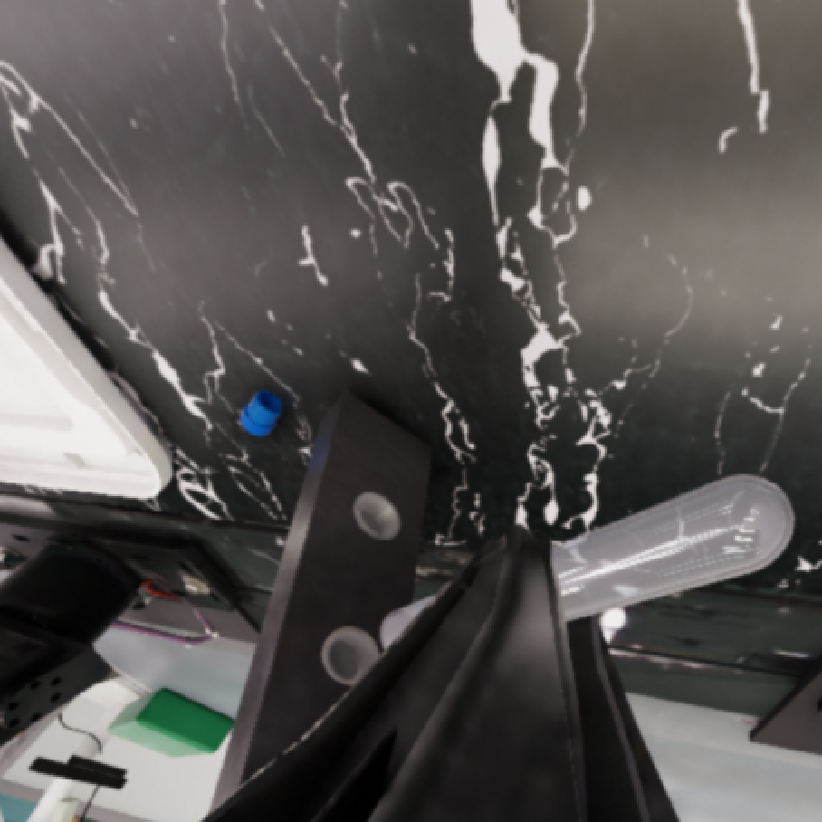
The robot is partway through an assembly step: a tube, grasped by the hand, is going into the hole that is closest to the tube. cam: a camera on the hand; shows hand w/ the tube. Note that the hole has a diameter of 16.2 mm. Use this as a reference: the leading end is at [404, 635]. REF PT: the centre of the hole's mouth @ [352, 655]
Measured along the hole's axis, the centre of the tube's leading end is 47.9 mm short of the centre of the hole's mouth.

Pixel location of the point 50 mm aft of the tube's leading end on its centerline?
[589, 574]
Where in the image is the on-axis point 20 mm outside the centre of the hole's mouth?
[384, 640]
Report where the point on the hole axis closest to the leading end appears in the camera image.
[441, 614]
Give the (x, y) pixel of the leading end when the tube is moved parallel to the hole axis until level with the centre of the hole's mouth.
[317, 675]
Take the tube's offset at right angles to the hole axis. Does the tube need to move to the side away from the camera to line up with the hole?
Yes
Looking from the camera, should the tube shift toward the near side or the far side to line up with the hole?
Far side
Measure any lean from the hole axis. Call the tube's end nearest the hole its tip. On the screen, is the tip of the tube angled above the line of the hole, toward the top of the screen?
Yes
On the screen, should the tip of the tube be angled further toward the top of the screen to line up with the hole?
No
